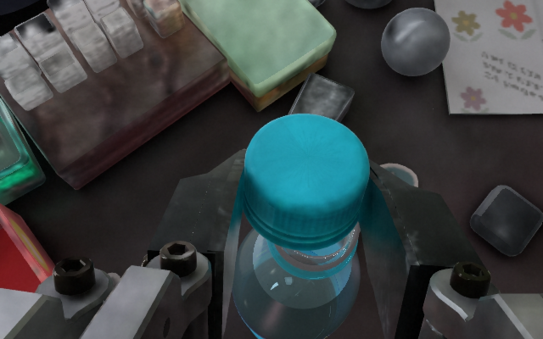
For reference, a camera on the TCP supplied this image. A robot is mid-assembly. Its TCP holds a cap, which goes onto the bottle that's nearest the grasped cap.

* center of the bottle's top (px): (316, 220)
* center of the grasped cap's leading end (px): (301, 195)
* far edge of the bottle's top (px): (328, 182)
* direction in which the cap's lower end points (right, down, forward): [-0.04, 0.57, 0.82]
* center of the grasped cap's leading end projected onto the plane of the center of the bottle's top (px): (298, 210)

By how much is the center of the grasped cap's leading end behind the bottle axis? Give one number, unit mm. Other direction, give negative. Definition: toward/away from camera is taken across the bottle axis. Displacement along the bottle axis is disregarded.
1

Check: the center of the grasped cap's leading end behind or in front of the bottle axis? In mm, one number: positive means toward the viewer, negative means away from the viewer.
-1

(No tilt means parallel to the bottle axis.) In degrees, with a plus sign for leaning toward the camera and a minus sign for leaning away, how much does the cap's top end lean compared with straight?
-14°

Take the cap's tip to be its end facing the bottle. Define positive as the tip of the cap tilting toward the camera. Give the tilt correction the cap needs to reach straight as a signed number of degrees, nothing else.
-14

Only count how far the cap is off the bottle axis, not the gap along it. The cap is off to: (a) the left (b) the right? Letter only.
a

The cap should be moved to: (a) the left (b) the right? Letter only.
b
